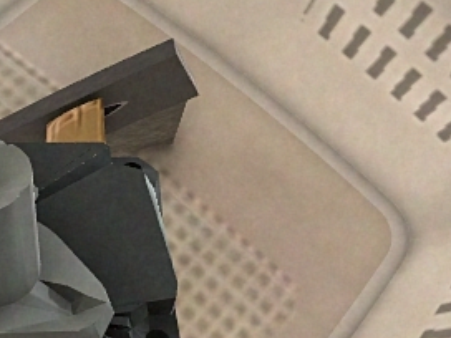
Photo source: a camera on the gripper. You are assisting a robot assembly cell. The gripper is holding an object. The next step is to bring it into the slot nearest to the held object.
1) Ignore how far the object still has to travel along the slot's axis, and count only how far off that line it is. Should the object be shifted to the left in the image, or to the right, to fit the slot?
It should be shifted to the right.
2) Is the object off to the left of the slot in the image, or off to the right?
It's off to the left.
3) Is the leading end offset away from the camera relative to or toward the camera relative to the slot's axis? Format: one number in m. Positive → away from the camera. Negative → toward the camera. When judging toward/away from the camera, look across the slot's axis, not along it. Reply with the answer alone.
-0.0060
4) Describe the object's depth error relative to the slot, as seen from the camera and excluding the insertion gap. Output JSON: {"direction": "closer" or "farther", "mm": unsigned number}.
{"direction": "closer", "mm": 6.0}
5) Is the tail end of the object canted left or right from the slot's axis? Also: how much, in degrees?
0°
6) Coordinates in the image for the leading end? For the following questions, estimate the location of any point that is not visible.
(74, 111)
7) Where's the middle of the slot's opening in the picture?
(92, 116)
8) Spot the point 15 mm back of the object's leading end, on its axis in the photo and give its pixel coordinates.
(74, 128)
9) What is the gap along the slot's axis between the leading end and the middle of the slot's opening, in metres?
0.0029
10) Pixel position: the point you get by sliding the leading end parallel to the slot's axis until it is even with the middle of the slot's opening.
(74, 107)
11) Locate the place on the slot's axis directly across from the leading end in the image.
(92, 120)
